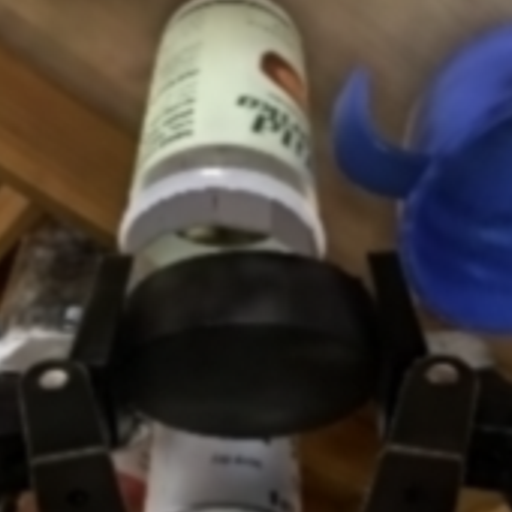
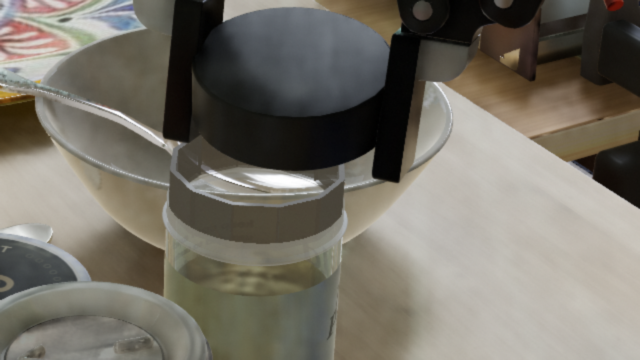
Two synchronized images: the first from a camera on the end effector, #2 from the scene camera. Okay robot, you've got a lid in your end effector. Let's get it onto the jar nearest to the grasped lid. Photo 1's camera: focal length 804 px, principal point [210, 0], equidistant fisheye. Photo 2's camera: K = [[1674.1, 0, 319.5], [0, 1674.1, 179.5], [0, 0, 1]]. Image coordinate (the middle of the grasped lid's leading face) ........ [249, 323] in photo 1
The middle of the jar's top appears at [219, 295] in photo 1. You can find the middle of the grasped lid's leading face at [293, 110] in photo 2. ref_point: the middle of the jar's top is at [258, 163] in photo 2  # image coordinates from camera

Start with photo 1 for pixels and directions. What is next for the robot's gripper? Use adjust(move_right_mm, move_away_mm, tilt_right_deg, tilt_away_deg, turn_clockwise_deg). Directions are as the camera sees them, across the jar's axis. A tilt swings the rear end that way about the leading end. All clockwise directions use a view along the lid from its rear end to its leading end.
adjust(-6.4, 6.6, -1, -9, 0)
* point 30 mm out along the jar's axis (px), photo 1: [213, 407]
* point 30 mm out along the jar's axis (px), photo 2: [264, 55]
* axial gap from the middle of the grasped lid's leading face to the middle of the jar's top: 13 mm
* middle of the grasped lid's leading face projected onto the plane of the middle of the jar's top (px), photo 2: [290, 157]
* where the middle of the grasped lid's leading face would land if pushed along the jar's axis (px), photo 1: [249, 275]
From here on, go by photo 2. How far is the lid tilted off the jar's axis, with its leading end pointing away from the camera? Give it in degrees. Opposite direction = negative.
9
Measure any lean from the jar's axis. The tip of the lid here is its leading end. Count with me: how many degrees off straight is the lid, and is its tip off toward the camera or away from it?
9 degrees, away from the camera.
